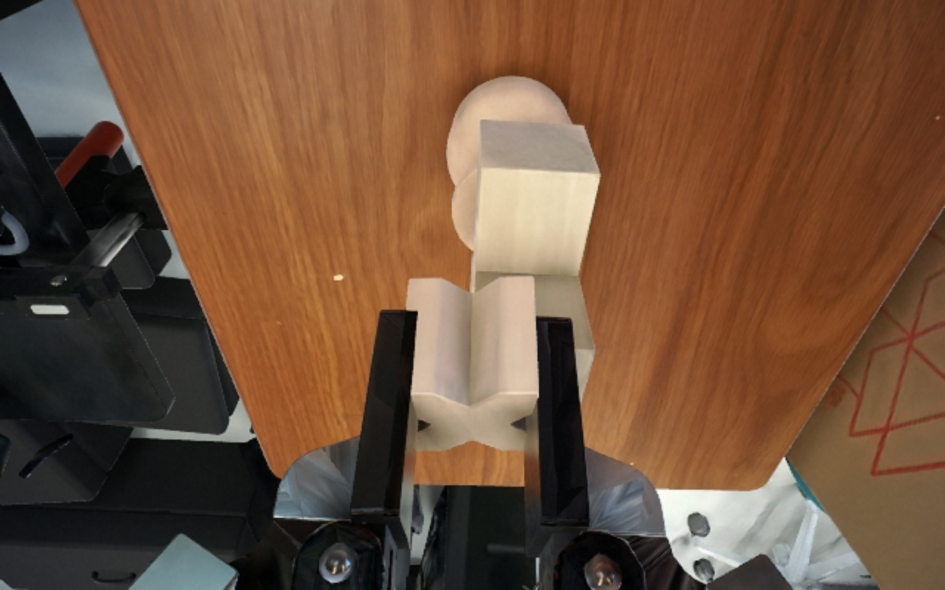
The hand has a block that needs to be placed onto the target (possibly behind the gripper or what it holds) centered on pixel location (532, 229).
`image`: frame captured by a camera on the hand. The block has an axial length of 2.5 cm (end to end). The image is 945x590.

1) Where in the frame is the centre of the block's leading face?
(474, 313)
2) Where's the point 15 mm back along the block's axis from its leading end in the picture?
(472, 377)
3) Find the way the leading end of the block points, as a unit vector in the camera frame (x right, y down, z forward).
[0.03, -0.79, 0.61]
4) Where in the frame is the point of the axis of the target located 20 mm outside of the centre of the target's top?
(537, 278)
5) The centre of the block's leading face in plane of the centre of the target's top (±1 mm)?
No
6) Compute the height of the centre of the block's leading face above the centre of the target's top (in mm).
37 mm
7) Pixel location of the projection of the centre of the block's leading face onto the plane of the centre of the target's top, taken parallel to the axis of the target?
(477, 214)
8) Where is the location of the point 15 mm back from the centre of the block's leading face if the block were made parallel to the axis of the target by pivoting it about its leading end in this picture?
(472, 367)
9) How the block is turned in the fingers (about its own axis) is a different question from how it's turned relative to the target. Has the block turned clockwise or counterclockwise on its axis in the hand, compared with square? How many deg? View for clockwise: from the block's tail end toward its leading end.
Counterclockwise, 5°
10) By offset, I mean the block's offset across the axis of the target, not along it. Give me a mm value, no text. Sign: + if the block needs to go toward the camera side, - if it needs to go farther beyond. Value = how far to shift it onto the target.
-6
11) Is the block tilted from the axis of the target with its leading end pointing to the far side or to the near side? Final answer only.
Near side
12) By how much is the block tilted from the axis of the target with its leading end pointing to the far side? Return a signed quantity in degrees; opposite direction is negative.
-11
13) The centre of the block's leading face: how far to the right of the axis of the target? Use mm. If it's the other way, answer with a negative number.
-14
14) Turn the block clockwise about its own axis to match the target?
Yes
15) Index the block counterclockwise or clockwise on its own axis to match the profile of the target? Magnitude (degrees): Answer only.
Clockwise, 6°
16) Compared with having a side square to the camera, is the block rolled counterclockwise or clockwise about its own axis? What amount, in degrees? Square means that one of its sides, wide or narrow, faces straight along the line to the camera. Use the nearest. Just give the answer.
Counterclockwise, 4°
